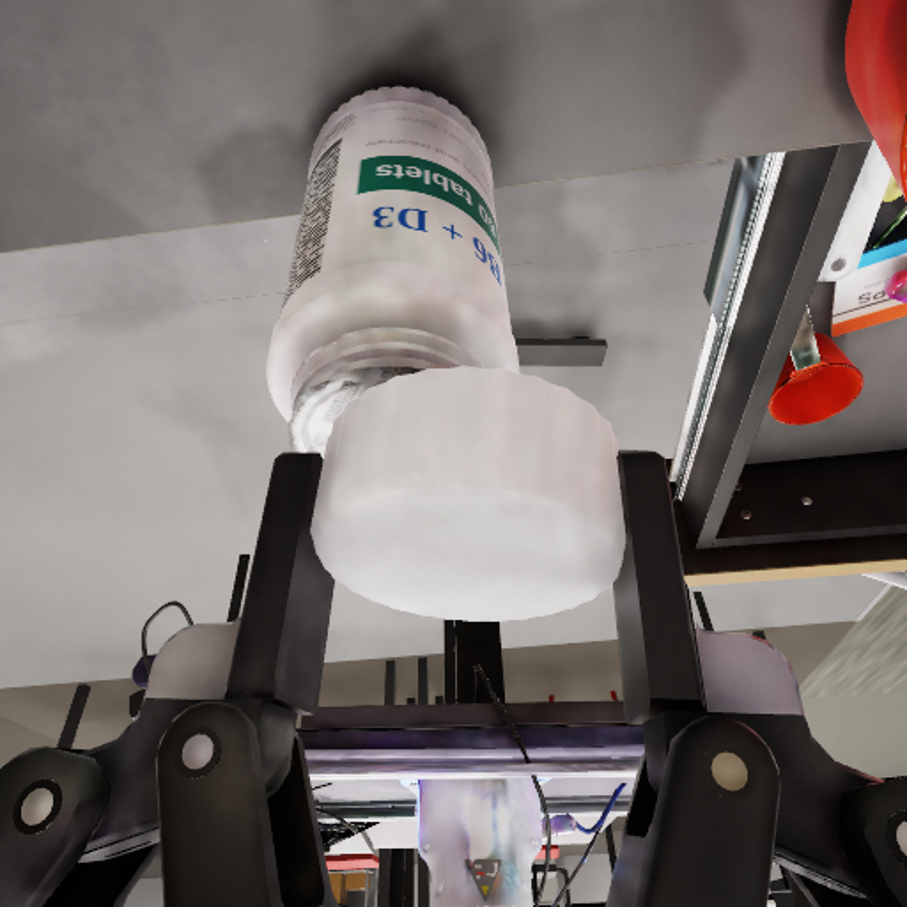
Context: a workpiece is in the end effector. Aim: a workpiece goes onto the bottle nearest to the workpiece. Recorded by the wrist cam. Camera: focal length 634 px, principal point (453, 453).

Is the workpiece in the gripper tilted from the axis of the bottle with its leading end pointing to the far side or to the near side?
Near side
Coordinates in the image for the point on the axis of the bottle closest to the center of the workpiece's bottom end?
(391, 491)
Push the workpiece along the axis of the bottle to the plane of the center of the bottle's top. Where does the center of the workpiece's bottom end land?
(469, 416)
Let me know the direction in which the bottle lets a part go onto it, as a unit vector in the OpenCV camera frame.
[-0.03, -0.78, 0.63]
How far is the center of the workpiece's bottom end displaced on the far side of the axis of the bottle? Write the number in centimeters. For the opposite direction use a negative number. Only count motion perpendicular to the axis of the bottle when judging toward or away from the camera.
-0.7
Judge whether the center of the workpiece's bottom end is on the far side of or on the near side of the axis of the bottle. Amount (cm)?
Near side, 0.7 cm
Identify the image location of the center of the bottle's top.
(393, 442)
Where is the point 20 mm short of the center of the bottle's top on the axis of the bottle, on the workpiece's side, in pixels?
(390, 529)
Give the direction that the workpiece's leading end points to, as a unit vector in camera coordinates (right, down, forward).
[0.06, -0.81, 0.58]
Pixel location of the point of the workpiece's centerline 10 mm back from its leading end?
(469, 515)
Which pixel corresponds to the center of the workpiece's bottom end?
(472, 466)
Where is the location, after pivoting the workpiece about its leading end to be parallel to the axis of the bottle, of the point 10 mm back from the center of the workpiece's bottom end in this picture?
(475, 513)
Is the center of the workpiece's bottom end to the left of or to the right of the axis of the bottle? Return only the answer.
Right
